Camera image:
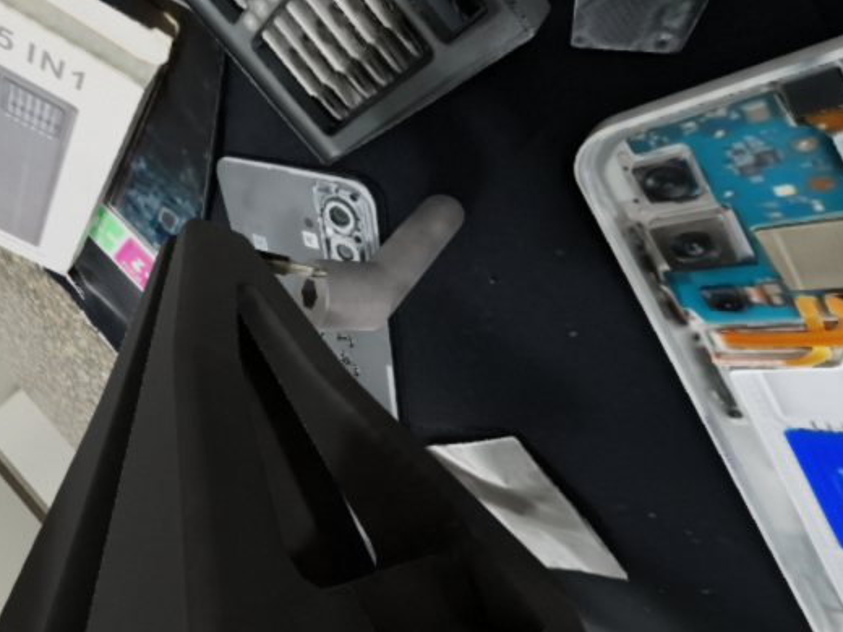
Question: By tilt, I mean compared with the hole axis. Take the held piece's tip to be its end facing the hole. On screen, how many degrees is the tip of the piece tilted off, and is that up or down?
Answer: 9°, down

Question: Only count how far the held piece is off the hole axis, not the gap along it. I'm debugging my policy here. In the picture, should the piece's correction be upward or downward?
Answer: Downward

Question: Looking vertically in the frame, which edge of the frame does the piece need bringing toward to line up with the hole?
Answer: The bottom edge

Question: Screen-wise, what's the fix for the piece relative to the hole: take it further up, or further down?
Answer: Take it further down on the screen.

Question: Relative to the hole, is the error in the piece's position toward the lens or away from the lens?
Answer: Toward the lens

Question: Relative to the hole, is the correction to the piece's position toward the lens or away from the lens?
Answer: Away from the lens

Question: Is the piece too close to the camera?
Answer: Yes.
